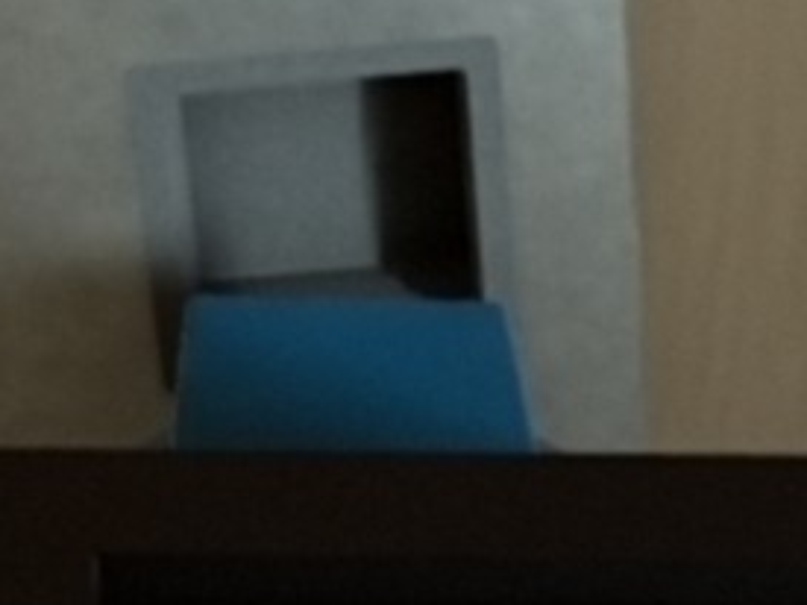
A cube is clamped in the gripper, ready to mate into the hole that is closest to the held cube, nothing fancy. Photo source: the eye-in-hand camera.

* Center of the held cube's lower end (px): (342, 432)
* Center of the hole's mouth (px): (326, 219)
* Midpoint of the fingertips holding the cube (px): (332, 471)
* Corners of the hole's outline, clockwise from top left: (158, 94), (467, 66), (487, 340), (191, 365)
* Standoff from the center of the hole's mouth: 24.4 mm
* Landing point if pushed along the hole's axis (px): (336, 295)
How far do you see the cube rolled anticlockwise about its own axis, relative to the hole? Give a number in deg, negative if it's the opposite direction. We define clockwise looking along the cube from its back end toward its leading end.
-7
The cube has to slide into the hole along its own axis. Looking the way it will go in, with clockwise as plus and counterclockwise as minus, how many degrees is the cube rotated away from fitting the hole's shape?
+7°
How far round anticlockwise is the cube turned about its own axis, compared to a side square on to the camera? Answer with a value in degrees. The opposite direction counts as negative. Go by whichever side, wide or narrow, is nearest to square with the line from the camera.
-4
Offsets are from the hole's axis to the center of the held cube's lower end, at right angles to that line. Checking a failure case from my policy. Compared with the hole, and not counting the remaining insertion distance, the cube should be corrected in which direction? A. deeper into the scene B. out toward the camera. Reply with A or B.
B
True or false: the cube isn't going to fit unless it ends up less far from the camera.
True
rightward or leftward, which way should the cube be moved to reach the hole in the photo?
leftward
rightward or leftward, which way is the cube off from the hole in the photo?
rightward
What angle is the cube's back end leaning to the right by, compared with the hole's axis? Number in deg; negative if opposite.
0
